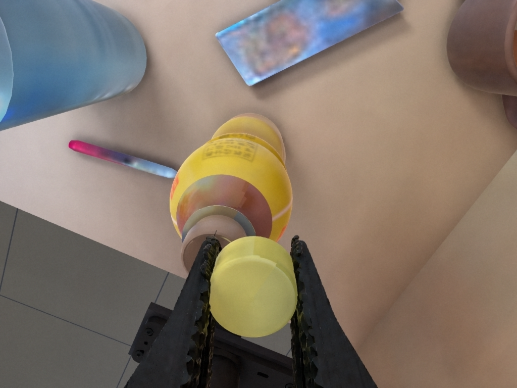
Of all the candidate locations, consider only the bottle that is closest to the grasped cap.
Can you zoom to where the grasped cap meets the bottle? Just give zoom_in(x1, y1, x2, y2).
zoom_in(140, 98, 430, 388)
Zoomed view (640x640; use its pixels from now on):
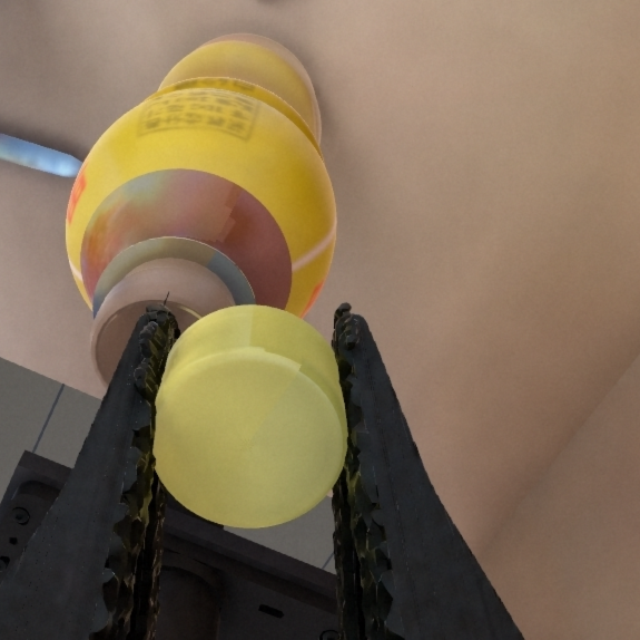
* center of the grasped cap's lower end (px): (252, 389)
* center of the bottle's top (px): (159, 358)
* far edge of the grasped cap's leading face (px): (233, 467)
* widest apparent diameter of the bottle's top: 141 px
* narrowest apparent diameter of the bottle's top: 119 px
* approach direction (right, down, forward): [0.05, -0.36, 0.93]
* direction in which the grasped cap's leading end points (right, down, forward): [0.03, -0.24, 0.97]
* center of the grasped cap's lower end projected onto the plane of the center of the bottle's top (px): (254, 365)

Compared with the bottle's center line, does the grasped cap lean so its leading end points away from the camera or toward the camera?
away

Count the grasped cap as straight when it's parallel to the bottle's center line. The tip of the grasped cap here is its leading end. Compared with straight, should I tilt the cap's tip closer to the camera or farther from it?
Closer to the camera.
